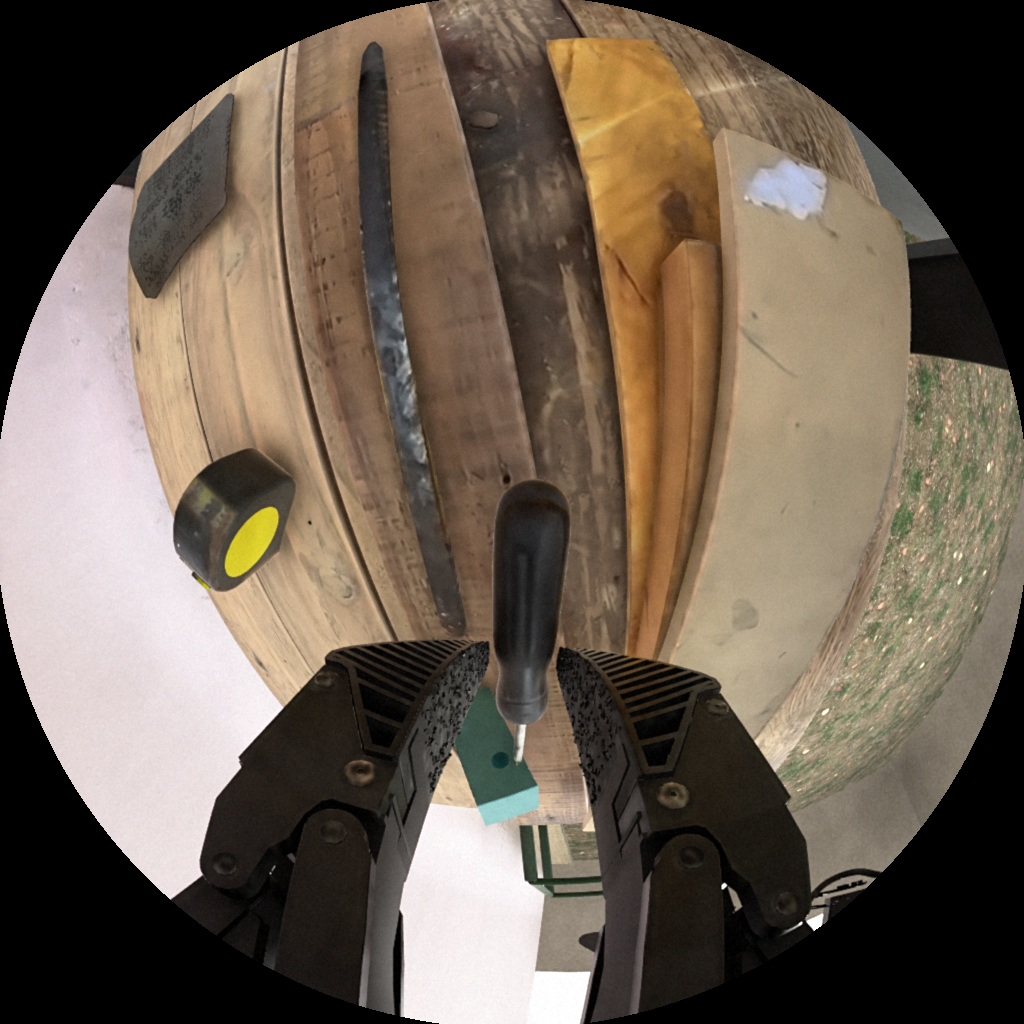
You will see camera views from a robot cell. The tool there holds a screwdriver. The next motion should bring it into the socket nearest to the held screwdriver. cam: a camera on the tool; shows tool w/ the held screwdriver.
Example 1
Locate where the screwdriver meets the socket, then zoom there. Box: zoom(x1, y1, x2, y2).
zoom(470, 720, 570, 820)
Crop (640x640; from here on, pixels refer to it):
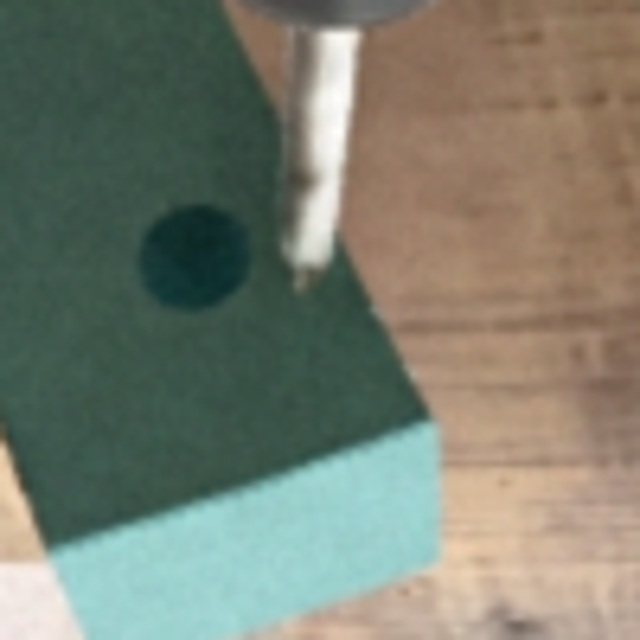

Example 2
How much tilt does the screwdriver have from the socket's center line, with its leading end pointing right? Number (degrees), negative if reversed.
-5

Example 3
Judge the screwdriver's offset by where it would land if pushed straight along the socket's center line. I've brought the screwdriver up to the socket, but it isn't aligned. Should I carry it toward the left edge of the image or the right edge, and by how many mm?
The left edge, 7.7 mm

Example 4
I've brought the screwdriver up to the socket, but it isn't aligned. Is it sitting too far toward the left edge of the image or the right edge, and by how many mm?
The right edge, 7.7 mm

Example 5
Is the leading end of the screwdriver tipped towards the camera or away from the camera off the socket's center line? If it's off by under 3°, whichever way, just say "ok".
ok

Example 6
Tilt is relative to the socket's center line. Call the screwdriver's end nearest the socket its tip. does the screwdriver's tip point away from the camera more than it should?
yes

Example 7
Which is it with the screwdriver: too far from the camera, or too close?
Too close to the camera, 4.7 mm.

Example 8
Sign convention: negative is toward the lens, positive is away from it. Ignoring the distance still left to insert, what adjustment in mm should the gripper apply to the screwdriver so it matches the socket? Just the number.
4.7
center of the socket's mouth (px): (195,257)
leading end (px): (302,287)
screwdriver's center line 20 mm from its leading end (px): (313,174)
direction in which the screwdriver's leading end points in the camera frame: [-0.03, 0.91, 0.41]
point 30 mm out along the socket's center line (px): (156,66)
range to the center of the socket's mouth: 19.1 cm
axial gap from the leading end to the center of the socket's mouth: 0.8 mm
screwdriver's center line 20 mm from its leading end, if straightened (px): (287,168)
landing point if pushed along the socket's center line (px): (303,292)
